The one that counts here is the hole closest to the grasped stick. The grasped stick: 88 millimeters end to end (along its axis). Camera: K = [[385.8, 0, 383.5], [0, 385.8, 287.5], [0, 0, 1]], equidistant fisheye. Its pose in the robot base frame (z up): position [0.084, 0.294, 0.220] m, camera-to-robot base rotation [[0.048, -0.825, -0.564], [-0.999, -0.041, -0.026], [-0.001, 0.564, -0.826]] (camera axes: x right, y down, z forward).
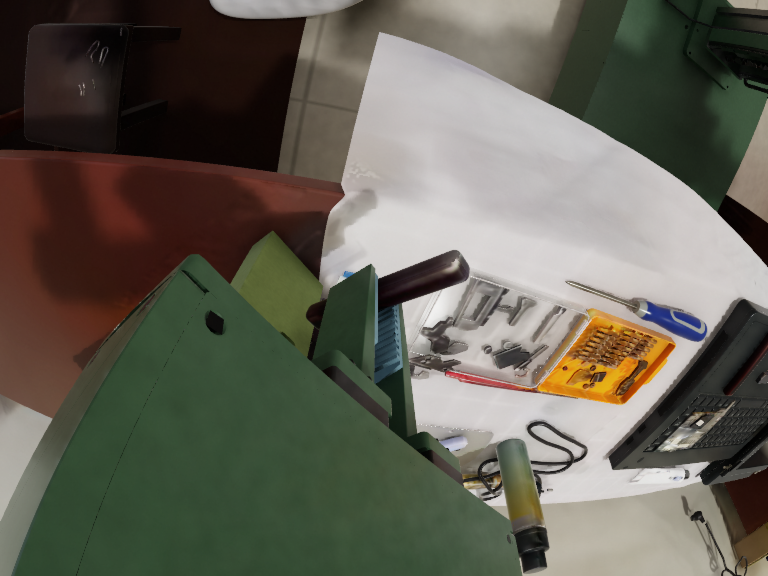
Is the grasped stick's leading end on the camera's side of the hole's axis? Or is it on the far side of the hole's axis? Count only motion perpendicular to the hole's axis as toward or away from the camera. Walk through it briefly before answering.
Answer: Leading end at x=312, y=318, hole at x=286, y=344
Gap along the axis ≈ 17.5 mm
Pushed straight in, it lands at x=288, y=332
Its miss has a component of 7.8 px away from the camera
Scale that way ≈ 1.06 px/mm
Offset = 7.8 / 1.06 = 7.4 mm
=> far side
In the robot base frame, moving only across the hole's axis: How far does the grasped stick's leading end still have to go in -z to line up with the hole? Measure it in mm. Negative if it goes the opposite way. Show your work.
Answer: Move down in the image ≈ 4.9 mm, along [-0.70, -0.53, 0.48]
Move away from the camera ≈ -7.4 mm, along [-0.38, -0.29, -0.88]
z: 4.9 × 0.48 + -7.4 × -0.88 = 8.9 mm
=> -8.9
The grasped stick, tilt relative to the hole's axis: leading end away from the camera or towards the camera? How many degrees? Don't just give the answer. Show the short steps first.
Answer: If it were straight, the grasped stick would be seen about 60° from end-on
It's seen about 46° from end-on
Its back end leans 60 - 46 = 14° towards the camera, so its leading end points away from the camera
=> away, 14°
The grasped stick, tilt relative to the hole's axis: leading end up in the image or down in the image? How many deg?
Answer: up, 8°
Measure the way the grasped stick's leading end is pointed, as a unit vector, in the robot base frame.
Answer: [-0.58, 0.77, -0.27]
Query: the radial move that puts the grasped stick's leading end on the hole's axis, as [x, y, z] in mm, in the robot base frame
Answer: [-0.6, -0.5, 8.8]
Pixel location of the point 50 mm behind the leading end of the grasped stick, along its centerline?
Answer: x=389, y=290
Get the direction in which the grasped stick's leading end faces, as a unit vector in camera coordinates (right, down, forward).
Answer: [-0.79, 0.29, 0.53]
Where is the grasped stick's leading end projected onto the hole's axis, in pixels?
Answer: x=310, y=330
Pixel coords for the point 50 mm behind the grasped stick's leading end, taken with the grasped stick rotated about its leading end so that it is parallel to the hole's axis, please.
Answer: x=392, y=272
